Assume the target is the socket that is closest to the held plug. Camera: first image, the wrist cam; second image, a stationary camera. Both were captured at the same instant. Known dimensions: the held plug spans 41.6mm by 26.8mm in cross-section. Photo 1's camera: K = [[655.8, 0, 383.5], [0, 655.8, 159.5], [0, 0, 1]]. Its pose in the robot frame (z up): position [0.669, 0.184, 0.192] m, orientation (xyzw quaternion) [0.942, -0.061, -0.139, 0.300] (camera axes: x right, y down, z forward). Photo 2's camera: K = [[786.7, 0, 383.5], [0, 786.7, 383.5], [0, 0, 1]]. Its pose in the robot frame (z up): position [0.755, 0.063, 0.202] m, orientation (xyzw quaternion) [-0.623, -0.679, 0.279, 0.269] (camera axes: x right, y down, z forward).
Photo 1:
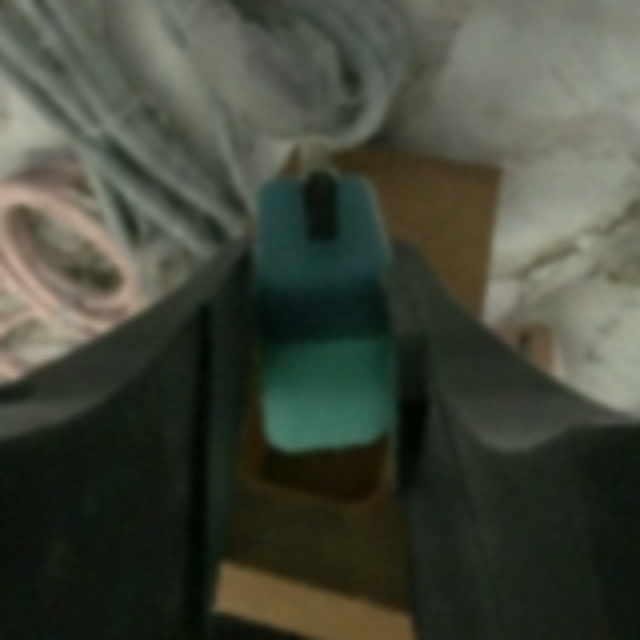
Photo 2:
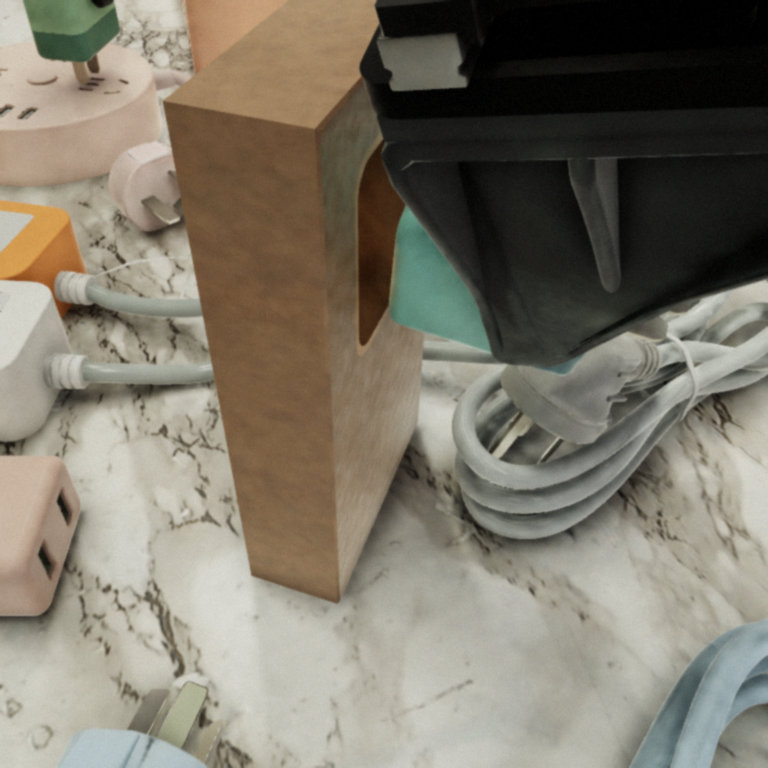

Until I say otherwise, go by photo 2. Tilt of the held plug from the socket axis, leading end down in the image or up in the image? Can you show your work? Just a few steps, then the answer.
Leading end at (406, 236)
50 mm back along its center line: (623, 303)
If it were straight, that would be at (633, 283)
The difference has a component of 21.4 px down in the image
At about 4.76 px/mm, that's 21.4 / 4.76 = 4.5 mm
Its rear end leans asin(4.5 / 50) = 5° that way, so its leading end points up in the image
Final answer: Up
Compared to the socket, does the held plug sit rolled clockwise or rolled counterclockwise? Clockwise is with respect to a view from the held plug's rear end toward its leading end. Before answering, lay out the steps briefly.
Across its leading end, its midline runs from (388, 282) to (422, 192)
Matched to the socket, that would run from (390, 268) to (420, 206)
So it's rolled about 21° counterclockwise
Final answer: Counterclockwise
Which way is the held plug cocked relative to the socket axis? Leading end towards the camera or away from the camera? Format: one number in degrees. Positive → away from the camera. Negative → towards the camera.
-7
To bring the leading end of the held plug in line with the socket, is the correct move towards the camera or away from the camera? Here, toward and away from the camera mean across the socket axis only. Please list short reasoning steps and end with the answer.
Photo 2: leading end at (406, 236), socket at (383, 234)
Photo 1: leading end at (322, 380), socket at (331, 396)
Let g be the gap along the axis, d the offset away from photo 2's camera, and s the offset downward in photo 2
s ≈ -0.6 mm
In photo 2 it looks 4.9 mm out along the axis: 0.96 g + 0.26 d = 4.9
In photo 1 it looks -2.1 mm across the axis (right is positive): -0.62 d + 0.78 s = -2.1
Solving: g = 4.4 mm, d = 2.6 mm
Final answer: Towards
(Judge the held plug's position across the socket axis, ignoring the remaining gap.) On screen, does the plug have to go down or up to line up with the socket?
Down
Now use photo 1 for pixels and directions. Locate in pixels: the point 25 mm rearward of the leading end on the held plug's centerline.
(320, 298)
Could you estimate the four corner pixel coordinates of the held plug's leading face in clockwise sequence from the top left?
(269, 326), (363, 318), (387, 445), (269, 458)
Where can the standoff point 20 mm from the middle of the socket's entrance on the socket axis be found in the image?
(331, 345)
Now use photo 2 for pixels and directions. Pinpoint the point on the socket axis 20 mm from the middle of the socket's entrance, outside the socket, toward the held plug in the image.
(471, 252)
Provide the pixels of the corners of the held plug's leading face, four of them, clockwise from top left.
(431, 133), (415, 240), (384, 323), (393, 230)
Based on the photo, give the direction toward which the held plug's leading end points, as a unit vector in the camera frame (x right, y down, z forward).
[-0.95, -0.31, 0.08]
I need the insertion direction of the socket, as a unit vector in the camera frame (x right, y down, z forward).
[-0.94, -0.24, 0.22]
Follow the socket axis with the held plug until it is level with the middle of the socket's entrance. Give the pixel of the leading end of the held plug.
(387, 232)
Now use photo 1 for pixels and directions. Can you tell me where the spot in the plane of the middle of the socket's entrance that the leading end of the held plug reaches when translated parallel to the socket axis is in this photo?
(322, 390)
